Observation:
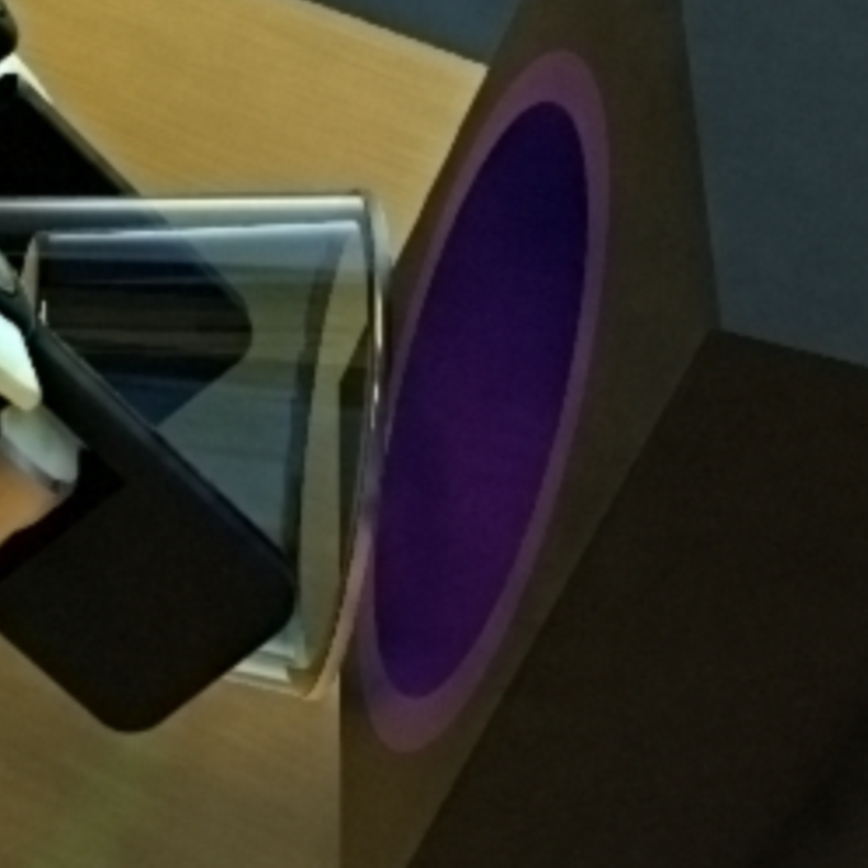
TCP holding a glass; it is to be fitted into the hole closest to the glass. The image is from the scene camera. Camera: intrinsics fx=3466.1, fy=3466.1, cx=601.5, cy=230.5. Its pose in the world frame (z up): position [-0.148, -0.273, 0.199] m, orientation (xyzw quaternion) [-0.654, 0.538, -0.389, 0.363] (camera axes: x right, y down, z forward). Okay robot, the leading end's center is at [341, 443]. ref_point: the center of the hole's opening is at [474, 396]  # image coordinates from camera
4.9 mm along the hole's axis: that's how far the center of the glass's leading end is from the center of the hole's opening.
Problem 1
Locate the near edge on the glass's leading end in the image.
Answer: [384, 459]
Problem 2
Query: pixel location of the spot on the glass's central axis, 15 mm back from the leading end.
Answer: [186, 427]
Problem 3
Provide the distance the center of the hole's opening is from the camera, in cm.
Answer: 31.2 cm
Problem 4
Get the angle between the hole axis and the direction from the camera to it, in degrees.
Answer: 75°
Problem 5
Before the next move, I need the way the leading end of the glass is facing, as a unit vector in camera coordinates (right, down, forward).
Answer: [0.97, 0.11, 0.23]
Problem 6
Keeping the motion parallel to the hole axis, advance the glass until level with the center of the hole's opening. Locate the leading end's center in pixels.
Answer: [389, 454]
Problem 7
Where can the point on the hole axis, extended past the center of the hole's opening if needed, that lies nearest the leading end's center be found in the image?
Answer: [423, 384]
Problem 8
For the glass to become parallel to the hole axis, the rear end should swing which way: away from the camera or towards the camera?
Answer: Towards
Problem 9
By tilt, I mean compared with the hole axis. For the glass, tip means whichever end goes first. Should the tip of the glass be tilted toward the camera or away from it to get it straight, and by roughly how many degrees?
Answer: Away from the camera, 4°
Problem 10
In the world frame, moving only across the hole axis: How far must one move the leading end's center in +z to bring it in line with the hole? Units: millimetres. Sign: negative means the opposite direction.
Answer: +17
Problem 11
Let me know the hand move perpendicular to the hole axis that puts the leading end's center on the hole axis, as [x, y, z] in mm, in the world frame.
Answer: [-17.3, -9.1, 17.3]
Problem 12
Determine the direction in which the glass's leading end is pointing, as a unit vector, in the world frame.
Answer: [0.27, -0.96, -0.08]
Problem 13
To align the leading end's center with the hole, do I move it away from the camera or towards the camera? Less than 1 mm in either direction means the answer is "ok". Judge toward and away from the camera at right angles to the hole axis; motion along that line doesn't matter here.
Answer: Towards
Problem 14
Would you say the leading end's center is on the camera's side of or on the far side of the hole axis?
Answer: Far side
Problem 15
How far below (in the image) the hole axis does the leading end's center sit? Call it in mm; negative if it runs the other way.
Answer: +7
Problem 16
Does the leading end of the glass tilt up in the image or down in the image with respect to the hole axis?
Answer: Up
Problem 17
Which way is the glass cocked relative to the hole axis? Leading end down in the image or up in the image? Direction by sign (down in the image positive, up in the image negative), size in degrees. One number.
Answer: -7
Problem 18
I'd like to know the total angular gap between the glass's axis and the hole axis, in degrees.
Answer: 8°
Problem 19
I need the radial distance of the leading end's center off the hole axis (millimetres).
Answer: 26 mm
